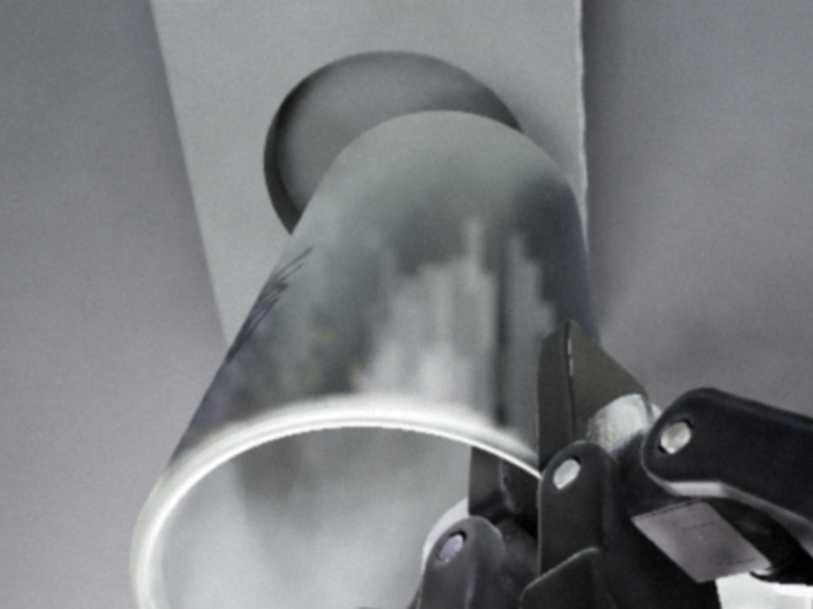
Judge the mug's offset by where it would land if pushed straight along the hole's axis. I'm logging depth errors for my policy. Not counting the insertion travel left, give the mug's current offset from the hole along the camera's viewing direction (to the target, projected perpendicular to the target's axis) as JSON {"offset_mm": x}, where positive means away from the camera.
{"offset_mm": 5}

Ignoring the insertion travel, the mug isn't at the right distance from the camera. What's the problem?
It's too far from the camera.

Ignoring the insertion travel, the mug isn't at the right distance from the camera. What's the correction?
Bring it closer to the camera.

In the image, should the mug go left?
Yes

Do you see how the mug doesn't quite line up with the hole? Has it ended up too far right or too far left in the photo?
It's ended up too far right.

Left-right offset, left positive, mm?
-16 mm
